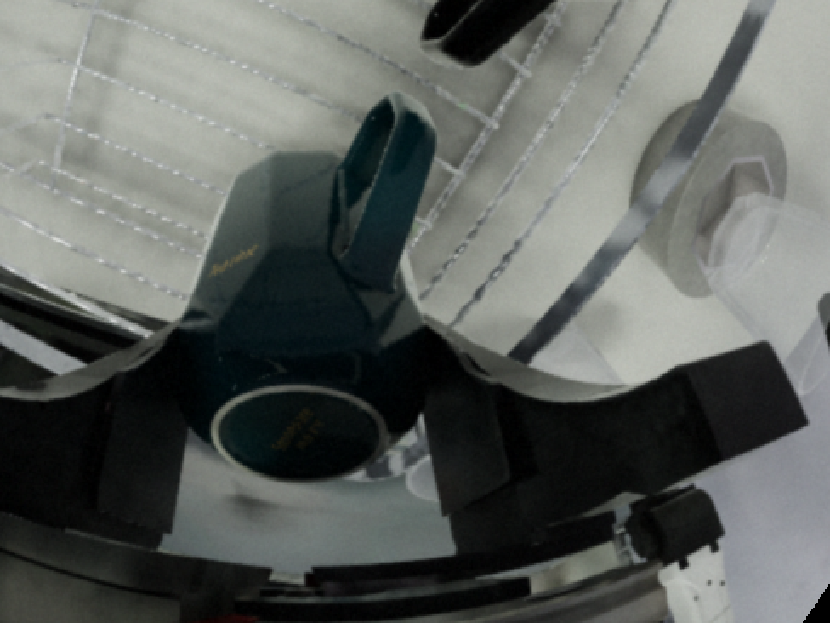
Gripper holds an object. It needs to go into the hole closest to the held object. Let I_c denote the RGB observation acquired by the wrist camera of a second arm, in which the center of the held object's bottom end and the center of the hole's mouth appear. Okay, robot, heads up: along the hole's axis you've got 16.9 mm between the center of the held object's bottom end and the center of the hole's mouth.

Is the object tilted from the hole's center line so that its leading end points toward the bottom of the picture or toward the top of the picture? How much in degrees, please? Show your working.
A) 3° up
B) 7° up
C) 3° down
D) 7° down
Leading end at (736, 244)
30 mm back along its center line: (771, 267)
If it were straight, that would be at (767, 272)
The difference has a component of 6.8 px toward the top of the picture
At about 1.75 px/mm, that's 6.8 / 1.75 = 3.9 mm
Its rear end leans asin(3.9 / 30) = 7° that way, so its leading end points toward the bottom of the picture
Answer: D
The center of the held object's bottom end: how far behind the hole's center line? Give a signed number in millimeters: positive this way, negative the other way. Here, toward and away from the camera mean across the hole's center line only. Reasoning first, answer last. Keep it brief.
Leading end at (736, 244), hole at (735, 216)
Gap along the axis ≈ 16.9 mm
Pushed straight in, it lands at (719, 230)
Its miss has a component of 7.4 px toward the viewer
Scale that way ≈ 0.8 px/mm
Offset = 7.4 / 0.8 = 9.2 mm
Answer: -9.2
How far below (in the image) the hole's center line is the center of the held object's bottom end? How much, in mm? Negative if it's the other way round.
13.2
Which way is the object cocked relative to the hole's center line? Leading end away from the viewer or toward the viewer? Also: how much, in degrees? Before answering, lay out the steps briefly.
If it were straight, the object would be seen about 59° from end-on
It's seen about 62° from end-on
Its rear end leans 62 - 59 = 3° away from the viewer, so its leading end points toward the viewer
Answer: Toward, 3°
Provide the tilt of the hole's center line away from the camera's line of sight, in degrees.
58°
